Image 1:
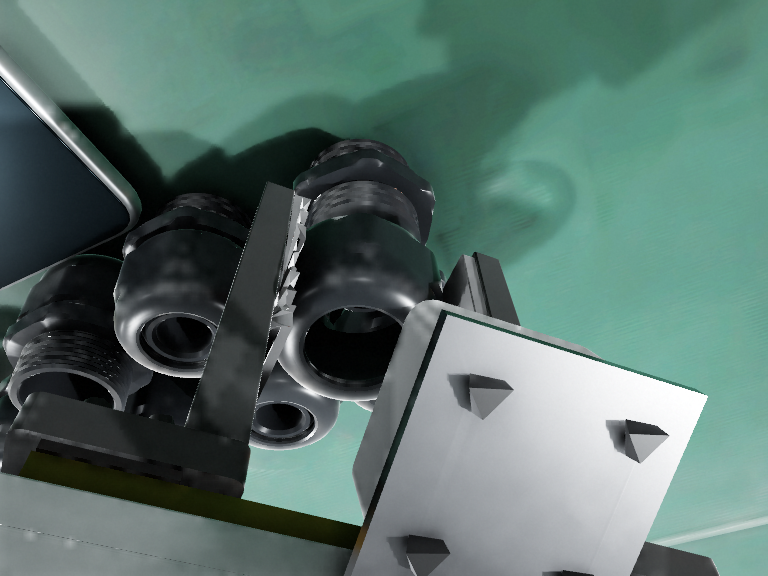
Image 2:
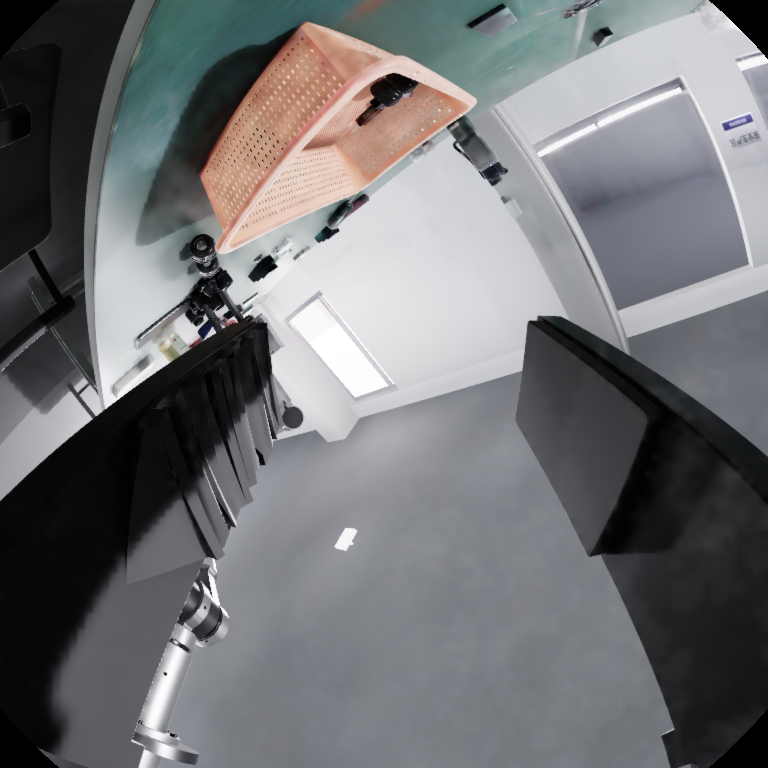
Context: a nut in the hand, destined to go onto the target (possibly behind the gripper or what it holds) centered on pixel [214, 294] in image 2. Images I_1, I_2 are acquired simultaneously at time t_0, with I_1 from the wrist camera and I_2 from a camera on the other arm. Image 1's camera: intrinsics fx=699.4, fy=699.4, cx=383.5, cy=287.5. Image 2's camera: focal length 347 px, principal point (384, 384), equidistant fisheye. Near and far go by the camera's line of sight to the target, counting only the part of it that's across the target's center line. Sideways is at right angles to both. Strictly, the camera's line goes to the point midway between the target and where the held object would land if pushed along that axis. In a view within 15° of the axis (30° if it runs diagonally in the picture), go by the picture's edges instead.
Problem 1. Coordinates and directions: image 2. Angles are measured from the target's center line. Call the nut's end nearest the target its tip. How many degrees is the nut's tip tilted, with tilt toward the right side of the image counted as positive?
6.4°
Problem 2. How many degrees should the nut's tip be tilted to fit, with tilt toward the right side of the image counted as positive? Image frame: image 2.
-6.4°
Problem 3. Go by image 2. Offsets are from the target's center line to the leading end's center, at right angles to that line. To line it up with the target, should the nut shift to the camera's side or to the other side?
the other side
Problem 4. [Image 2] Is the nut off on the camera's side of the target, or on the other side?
the camera's side
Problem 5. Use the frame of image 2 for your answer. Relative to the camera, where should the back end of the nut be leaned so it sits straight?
Away from the camera
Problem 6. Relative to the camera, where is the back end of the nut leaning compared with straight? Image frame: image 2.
Toward the camera
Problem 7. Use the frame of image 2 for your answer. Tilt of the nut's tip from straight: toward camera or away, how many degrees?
Away, 6.0°
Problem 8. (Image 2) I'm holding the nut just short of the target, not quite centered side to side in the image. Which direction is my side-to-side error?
Leftward.
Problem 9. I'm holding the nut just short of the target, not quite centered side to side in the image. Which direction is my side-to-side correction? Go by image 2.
Rightward.
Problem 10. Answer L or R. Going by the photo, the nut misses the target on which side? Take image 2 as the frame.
L
